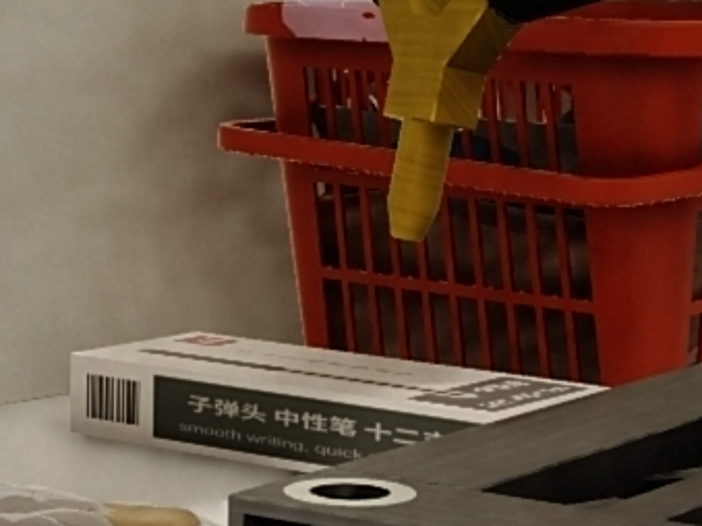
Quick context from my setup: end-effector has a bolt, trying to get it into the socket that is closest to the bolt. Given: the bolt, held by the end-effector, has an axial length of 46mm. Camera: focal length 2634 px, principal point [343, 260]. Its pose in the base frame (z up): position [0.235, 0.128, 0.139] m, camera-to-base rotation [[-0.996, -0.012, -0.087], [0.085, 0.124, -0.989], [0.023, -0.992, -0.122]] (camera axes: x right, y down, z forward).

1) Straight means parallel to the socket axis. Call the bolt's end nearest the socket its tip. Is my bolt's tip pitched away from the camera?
No.
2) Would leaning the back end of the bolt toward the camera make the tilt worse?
No
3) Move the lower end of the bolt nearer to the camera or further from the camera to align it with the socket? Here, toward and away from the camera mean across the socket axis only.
nearer
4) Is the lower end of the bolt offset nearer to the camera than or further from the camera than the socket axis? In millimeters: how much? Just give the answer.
7.5 mm further
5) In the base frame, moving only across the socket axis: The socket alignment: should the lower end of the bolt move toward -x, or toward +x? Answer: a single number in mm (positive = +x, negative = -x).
+6.5
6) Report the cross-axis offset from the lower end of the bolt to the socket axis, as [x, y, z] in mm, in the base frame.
[6.5, 6.9, 0.0]
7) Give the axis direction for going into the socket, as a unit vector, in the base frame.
[0.00, 0.00, -1.00]
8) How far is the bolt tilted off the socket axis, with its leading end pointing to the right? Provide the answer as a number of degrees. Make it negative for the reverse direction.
-9
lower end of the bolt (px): [406, 239]
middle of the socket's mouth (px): [350, 491]
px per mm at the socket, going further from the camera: 1.9
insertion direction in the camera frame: [-0.02, 0.99, 0.12]
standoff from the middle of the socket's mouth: 28.0 mm
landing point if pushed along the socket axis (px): [400, 479]
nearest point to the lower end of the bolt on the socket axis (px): [355, 246]
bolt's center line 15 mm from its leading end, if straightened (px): [409, 108]
